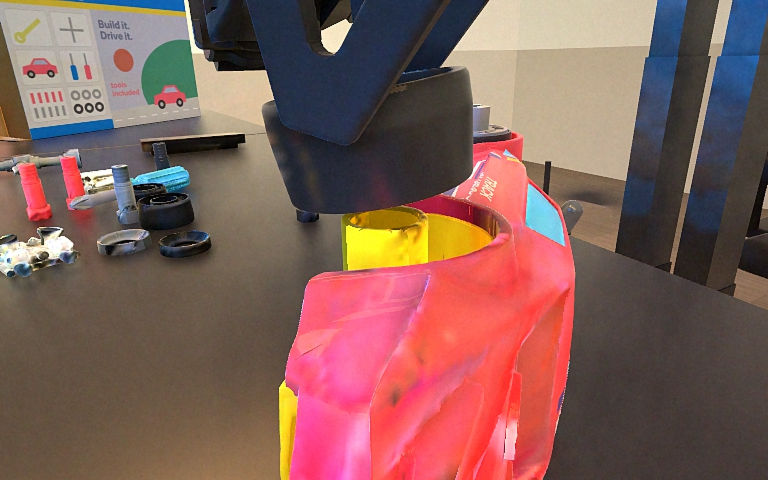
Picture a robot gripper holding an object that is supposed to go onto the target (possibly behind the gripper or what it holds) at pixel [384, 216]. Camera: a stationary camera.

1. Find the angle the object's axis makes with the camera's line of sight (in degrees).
76°
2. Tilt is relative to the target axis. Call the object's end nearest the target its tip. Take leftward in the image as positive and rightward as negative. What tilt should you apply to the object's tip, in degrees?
9°
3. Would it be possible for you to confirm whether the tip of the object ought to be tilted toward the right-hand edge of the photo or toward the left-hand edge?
It ought to be tilted toward the left-hand edge.
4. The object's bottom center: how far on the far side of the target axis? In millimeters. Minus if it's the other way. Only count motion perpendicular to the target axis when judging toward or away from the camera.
+8.6
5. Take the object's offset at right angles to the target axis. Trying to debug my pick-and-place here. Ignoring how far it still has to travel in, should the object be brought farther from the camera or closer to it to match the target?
Closer
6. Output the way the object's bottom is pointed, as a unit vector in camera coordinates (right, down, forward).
[0.17, 0.92, 0.36]
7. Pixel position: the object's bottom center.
(381, 182)
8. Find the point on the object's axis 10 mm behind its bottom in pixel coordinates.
(374, 141)
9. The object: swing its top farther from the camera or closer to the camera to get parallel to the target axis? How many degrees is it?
Farther, 1°
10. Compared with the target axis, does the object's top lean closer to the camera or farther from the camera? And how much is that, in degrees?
Closer, 1°
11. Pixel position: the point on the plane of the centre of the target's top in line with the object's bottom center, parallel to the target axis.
(381, 205)
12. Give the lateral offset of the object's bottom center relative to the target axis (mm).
8.6 mm
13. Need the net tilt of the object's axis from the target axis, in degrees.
9°
